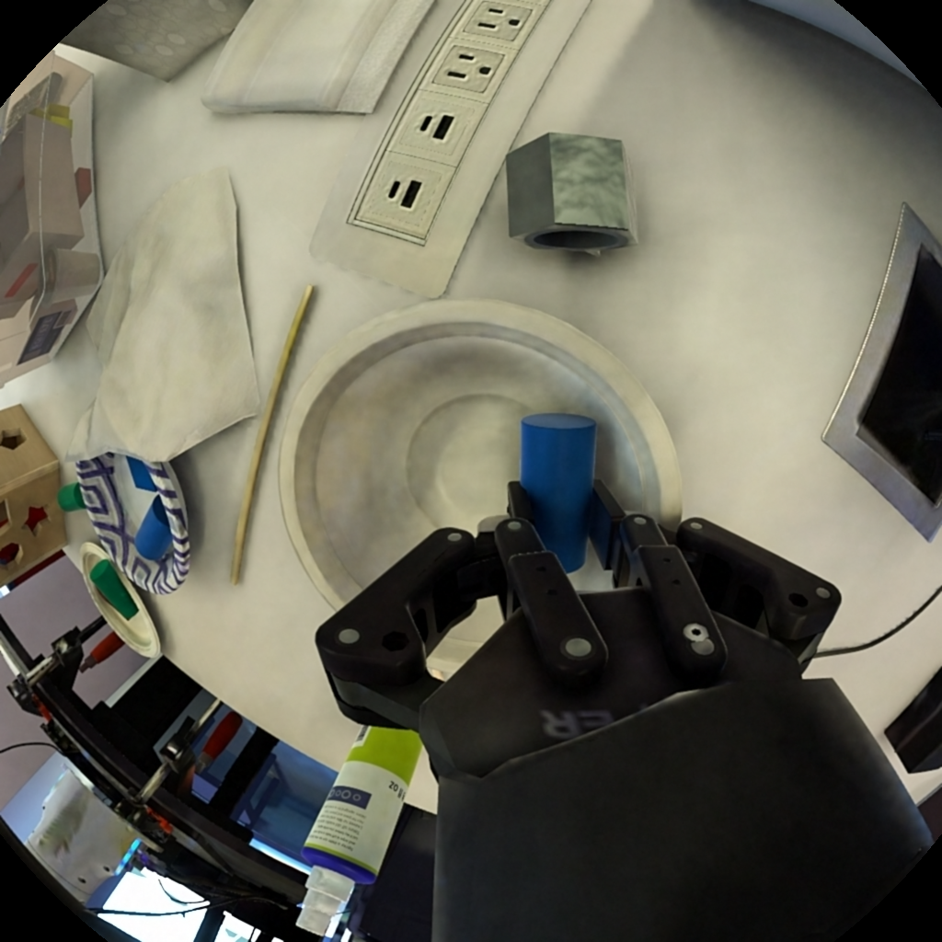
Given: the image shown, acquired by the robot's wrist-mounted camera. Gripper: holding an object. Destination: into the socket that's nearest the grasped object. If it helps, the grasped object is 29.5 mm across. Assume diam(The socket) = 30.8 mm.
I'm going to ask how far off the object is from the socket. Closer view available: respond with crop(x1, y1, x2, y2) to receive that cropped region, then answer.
crop(320, 150, 790, 620)
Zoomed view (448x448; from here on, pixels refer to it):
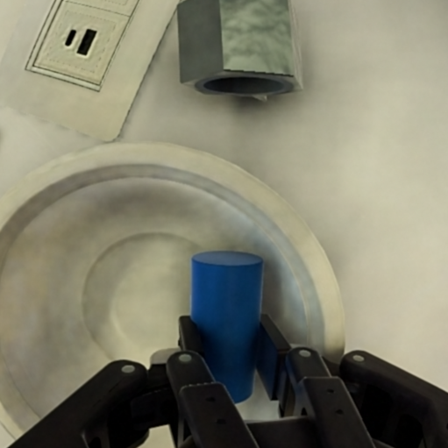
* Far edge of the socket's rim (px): (243, 93)
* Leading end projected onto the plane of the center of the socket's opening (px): (226, 86)
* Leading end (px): (227, 257)
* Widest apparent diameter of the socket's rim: 81 px
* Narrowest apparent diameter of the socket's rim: 17 px

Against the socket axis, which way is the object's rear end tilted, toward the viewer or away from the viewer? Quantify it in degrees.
Toward, 1 degree
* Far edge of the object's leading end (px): (228, 250)
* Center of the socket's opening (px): (244, 85)
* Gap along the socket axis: 67.8 mm

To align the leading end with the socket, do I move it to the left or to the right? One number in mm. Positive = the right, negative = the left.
6.7

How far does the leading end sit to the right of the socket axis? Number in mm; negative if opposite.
-6.7

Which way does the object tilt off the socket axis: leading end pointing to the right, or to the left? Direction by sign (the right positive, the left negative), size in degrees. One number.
0
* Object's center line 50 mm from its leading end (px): (222, 368)
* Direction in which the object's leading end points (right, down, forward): [-0.03, -0.95, -0.33]
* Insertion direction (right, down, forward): [-0.03, -0.94, -0.34]
